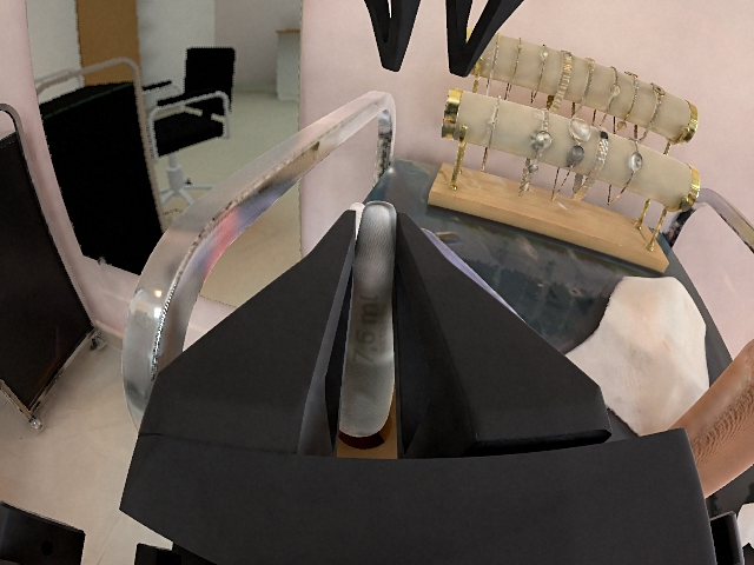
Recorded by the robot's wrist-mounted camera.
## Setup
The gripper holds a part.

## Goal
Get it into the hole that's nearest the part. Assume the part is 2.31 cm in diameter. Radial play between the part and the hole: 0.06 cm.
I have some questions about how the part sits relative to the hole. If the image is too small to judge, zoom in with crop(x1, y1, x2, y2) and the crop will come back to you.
crop(200, 190, 520, 510)
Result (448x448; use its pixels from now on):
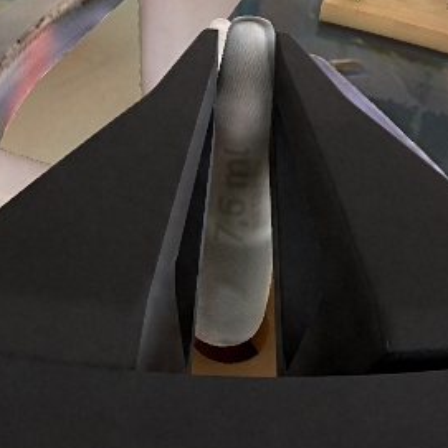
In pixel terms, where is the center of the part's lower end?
(222, 319)
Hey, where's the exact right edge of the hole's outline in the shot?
(270, 331)
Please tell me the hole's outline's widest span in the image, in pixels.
83 px
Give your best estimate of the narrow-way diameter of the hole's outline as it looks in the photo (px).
70 px
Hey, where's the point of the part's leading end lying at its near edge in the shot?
(219, 349)
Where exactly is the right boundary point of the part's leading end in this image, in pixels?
(259, 323)
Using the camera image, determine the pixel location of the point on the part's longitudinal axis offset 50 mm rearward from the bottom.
(235, 182)
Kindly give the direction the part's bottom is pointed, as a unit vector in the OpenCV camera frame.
[-0.09, 0.85, 0.53]
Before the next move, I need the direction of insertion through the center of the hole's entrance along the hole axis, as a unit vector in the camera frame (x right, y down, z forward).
[-0.09, 0.77, 0.64]
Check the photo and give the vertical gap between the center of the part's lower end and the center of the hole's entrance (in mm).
5 mm
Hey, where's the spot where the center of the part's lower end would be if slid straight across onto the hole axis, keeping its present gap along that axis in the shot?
(229, 318)
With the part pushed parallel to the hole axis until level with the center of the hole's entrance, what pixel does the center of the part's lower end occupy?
(221, 328)
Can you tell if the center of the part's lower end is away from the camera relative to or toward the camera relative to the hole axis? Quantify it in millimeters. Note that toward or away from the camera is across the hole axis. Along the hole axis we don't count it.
Toward, 1 mm
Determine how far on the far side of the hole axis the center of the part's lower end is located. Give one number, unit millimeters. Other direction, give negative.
-1
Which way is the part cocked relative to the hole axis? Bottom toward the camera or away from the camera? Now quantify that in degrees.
Toward, 8°
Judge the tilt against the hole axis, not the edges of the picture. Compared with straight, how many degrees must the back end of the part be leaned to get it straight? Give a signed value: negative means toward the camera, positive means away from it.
-8°
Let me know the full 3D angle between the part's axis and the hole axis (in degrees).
8°
